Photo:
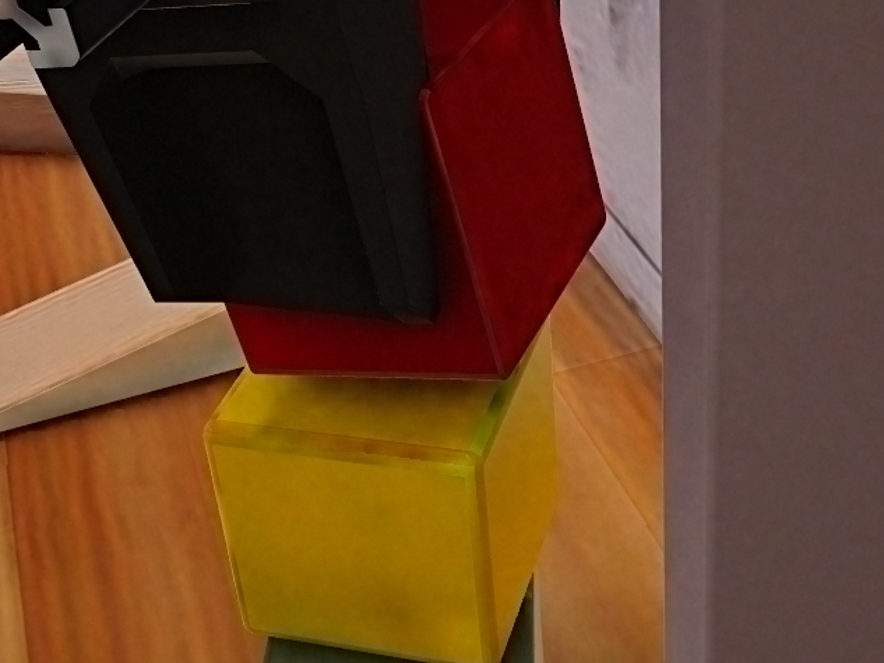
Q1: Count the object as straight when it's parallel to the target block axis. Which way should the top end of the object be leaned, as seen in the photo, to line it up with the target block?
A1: Right
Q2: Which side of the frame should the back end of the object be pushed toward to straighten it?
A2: Right
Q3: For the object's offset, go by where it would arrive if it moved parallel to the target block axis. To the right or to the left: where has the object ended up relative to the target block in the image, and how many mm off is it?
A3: To the right, 6.2 mm
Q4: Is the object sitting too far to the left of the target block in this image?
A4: No
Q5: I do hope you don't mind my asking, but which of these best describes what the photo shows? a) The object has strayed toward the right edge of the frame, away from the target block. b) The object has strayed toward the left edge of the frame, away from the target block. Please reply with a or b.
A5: a
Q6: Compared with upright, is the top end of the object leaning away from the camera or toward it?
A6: away
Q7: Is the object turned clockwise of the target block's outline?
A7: Yes.
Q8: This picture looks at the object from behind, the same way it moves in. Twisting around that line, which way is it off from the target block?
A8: Clockwise.
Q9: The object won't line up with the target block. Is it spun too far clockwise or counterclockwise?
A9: It's spun 7° too far clockwise.
